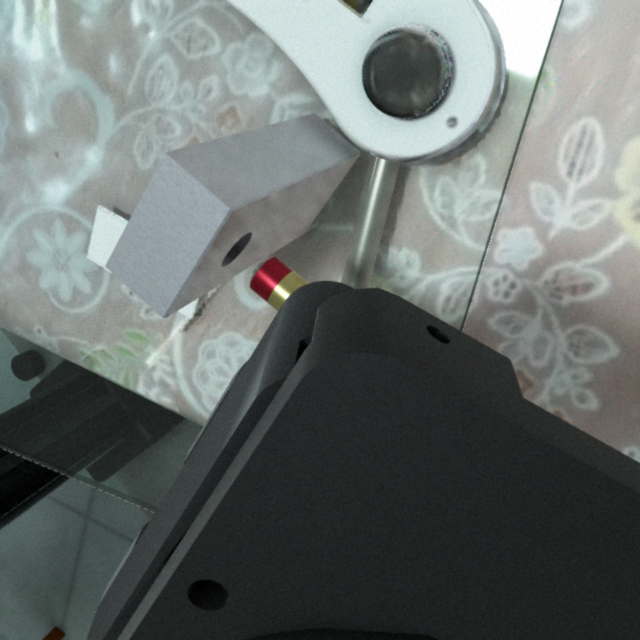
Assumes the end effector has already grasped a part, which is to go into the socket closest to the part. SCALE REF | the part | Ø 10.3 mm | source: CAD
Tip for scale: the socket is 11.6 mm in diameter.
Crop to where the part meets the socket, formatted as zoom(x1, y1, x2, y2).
zoom(180, 190, 320, 330)
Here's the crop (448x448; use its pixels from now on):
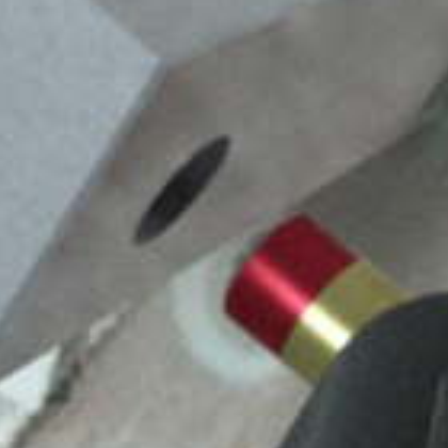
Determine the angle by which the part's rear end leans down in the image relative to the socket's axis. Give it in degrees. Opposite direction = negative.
-1
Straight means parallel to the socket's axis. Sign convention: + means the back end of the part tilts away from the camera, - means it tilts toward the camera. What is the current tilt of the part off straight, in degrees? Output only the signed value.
-4
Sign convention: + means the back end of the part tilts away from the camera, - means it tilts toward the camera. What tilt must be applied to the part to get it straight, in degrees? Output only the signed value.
+4
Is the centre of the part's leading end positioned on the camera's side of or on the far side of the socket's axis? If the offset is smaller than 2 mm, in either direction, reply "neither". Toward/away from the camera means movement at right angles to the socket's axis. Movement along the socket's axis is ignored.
Camera's side
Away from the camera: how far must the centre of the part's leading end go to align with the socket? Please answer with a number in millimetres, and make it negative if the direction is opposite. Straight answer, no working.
5
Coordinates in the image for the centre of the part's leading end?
x=248, y=249
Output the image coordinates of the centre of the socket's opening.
x=181, y=191
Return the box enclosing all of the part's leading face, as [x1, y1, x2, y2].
[208, 201, 288, 296]
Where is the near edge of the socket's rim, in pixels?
x=169, y=180
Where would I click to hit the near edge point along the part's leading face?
x=237, y=238
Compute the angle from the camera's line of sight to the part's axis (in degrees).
76°
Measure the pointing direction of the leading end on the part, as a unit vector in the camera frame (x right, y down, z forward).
[-0.76, -0.63, 0.14]
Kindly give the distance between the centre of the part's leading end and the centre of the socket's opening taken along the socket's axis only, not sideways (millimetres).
8 mm
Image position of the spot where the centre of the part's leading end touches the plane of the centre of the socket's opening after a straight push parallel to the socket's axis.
x=170, y=181
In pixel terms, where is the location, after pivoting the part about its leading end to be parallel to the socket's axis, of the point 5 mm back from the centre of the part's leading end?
x=296, y=290
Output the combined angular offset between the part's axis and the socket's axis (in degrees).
4°
